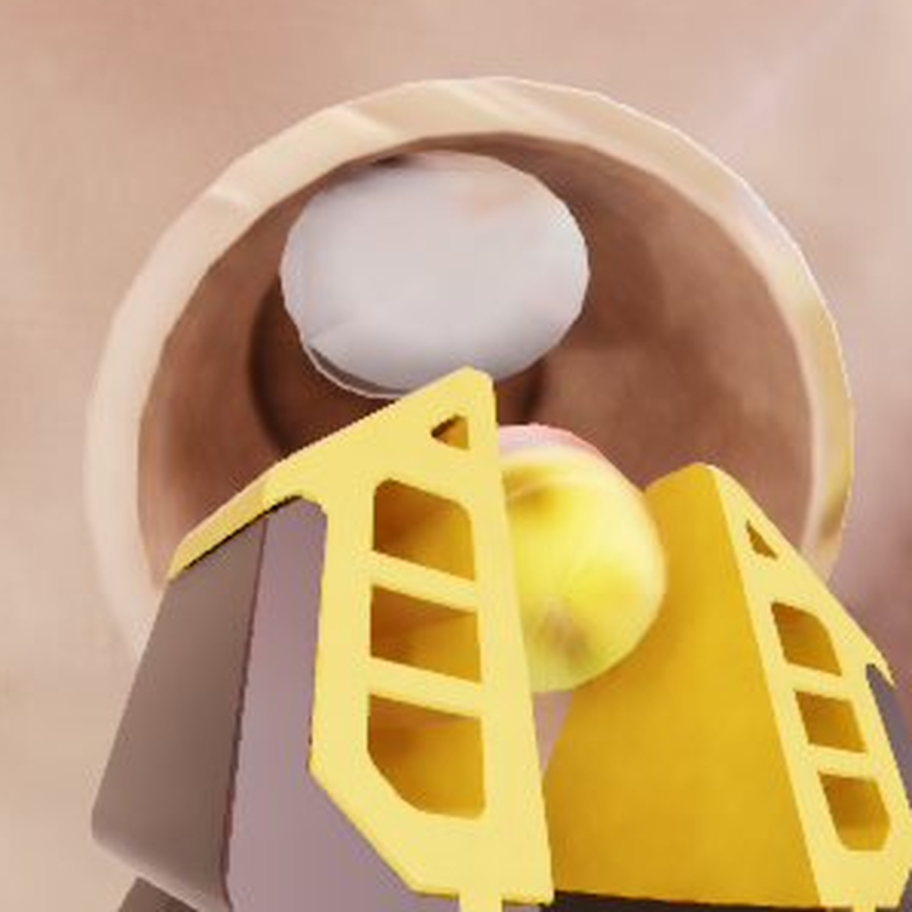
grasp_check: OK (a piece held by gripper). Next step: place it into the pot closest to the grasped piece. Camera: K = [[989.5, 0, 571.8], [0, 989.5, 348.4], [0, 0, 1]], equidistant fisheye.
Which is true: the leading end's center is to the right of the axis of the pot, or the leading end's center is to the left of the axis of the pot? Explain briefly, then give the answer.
Leading end at (517, 534), pot at (497, 497)
Gap along the axis ≈ 23.3 mm
Pushed straight in, it lands at (485, 490)
Its miss has a component of 11.9 px left
Scale that way ≈ 6.35 px/mm
Offset = 11.9 / 6.35 = 1.9 mm
Answer: Left

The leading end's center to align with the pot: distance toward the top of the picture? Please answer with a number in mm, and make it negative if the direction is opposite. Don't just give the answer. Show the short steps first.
Leading end at (517, 534), pot at (497, 497)
Gap along the axis ≈ 23.3 mm
Pushed straight in, it lands at (485, 490)
Its miss has a component of 7.5 px toward the top of the picture
Scale that way ≈ 6.21 px/mm
Offset = 7.5 / 6.21 = 1.2 mm
Answer: -1.2

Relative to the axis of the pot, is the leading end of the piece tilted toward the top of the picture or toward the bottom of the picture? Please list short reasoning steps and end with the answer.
Leading end at (517, 534)
10 mm back along its center line: (539, 568)
If it were straight, that would be at (534, 558)
The difference has a component of 10.5 px toward the bottom of the picture
At about 7.61 px/mm, that's 10.5 / 7.61 = 1.4 mm
Its back end leans asin(1.4 / 10) = 8° that way, so its leading end points toward the top of the picture
Answer: Up

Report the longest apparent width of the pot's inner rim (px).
690 px

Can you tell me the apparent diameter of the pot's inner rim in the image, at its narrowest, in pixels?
658 px

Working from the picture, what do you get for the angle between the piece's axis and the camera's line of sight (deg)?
30 degrees

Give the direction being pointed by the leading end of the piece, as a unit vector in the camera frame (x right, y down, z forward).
[-0.32, -0.25, 0.91]

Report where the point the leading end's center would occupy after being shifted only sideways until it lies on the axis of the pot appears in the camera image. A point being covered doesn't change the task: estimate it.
(531, 542)

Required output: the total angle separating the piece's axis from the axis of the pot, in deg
9 degrees
